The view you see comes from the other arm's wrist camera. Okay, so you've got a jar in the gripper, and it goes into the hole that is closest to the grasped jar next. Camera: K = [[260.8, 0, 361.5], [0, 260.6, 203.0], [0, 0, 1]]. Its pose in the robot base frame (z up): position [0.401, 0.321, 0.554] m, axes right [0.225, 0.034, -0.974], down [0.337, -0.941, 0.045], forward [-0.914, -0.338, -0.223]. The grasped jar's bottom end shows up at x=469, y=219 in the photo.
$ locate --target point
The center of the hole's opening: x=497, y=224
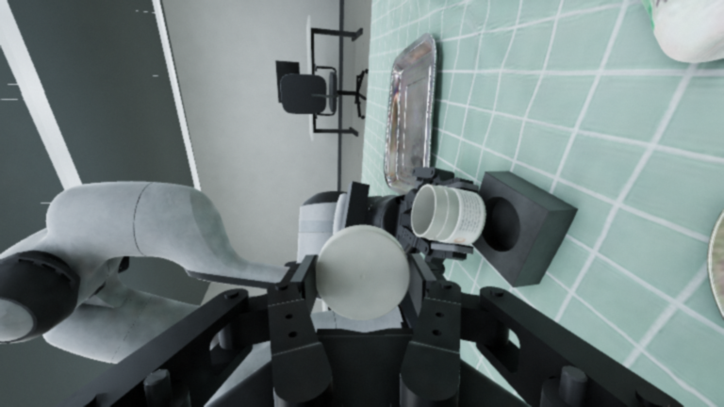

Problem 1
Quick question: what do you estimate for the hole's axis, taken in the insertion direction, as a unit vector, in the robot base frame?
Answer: [0.00, 0.00, -1.00]
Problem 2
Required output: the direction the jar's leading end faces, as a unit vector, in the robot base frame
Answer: [0.09, -0.20, -0.98]
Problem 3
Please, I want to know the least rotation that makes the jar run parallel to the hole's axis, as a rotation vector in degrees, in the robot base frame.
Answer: [12, 5, 0]
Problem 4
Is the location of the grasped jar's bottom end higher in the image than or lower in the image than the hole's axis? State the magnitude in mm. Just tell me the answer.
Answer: 6 mm higher
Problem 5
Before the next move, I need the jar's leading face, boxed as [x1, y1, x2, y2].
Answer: [454, 193, 487, 244]
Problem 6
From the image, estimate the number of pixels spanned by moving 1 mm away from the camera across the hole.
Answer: 0.8
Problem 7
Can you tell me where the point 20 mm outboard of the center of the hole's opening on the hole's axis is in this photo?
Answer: x=478, y=225
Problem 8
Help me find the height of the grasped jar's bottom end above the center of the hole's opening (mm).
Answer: 30
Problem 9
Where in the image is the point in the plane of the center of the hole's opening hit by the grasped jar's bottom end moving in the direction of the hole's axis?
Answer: x=497, y=217
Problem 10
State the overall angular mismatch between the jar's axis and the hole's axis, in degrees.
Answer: 13
